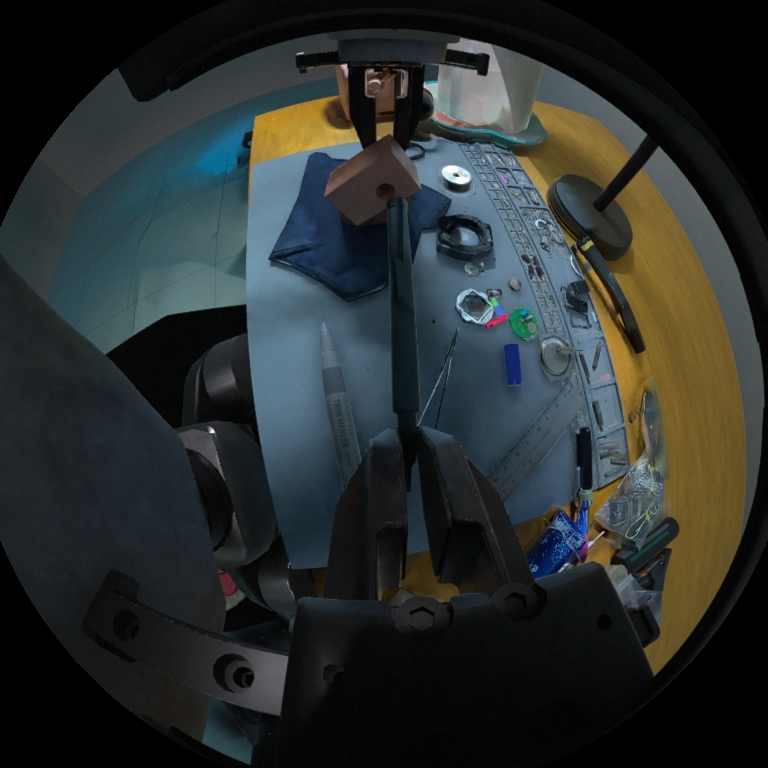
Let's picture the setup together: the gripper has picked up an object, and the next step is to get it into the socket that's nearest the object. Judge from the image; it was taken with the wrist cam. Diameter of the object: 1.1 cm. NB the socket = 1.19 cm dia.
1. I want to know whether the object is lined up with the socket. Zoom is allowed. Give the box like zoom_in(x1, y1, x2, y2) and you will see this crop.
zoom_in(340, 140, 450, 250)
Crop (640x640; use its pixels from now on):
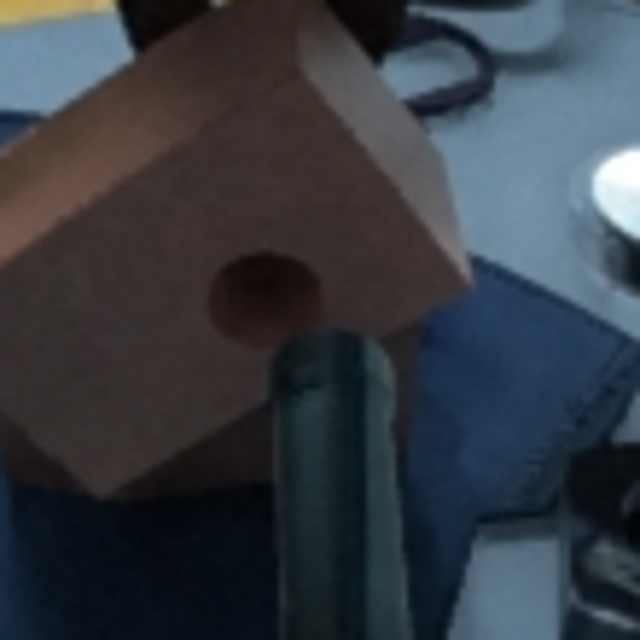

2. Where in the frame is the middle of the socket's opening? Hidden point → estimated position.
(266, 301)

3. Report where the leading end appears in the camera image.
(328, 366)

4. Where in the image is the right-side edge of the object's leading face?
(391, 364)

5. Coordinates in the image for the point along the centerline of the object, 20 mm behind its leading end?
(338, 515)

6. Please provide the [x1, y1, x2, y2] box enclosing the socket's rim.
[204, 251, 327, 350]

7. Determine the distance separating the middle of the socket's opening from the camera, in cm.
17.6 cm

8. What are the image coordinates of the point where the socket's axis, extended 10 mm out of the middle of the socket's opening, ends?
(268, 351)

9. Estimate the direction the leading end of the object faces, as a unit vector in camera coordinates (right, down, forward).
[-0.02, -0.97, 0.23]

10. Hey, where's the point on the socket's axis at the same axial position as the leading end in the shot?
(270, 397)

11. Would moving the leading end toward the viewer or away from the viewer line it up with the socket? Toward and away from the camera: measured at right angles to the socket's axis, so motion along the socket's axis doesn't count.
away

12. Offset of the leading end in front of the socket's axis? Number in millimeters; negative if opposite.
+3.2

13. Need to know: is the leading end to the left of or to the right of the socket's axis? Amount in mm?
right, 5.4 mm

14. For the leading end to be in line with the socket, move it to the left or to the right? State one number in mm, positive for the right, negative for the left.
-5.4

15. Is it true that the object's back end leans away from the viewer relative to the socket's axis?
yes
